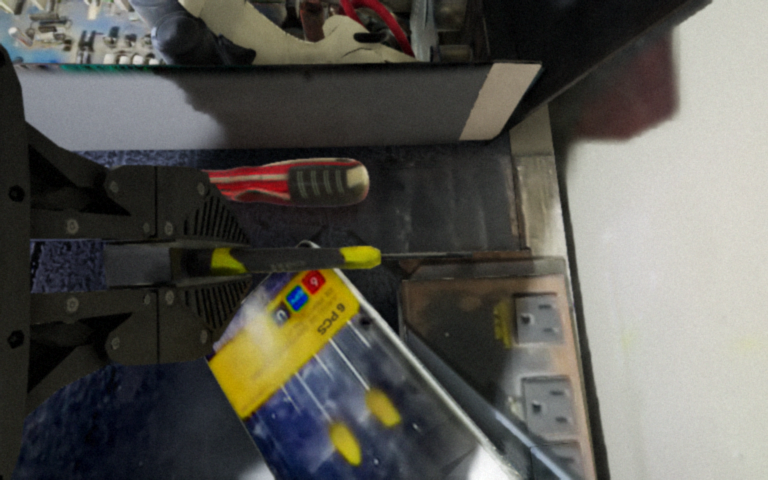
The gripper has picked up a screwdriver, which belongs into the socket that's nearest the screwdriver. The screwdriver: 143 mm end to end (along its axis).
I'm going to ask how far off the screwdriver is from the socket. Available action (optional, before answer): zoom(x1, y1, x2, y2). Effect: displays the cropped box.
zoom(170, 210, 300, 340)
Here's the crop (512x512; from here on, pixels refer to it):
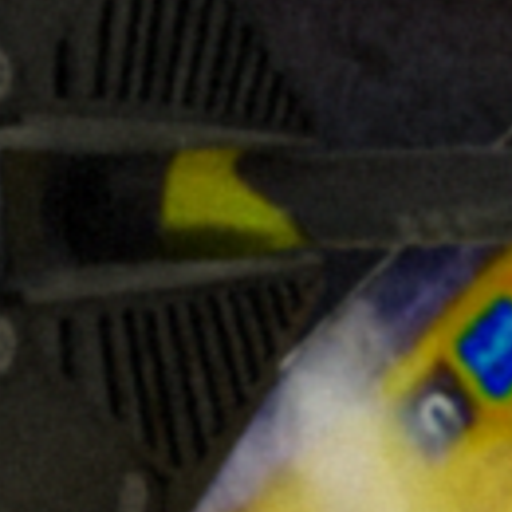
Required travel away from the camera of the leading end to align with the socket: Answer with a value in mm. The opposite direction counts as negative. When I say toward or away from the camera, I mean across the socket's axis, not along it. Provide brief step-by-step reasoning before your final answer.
Leading end at (85, 208), socket at (71, 207)
Gap along the axis ≈ 0.6 mm
Pushed straight in, it lands at (81, 208)
Its miss has a component of 9.3 px farther from the camera
Scale that way ≈ 3.49 px/mm
Offset = 9.3 / 3.49 = 2.7 mm
Answer: -2.7
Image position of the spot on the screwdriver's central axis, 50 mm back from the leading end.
(481, 197)
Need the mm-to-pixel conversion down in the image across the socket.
7.9
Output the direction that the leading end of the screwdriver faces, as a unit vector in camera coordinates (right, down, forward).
[-1.00, 0.03, -0.05]
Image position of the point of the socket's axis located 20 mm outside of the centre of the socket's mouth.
(233, 201)
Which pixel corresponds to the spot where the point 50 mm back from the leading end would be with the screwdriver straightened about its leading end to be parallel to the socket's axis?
(481, 193)
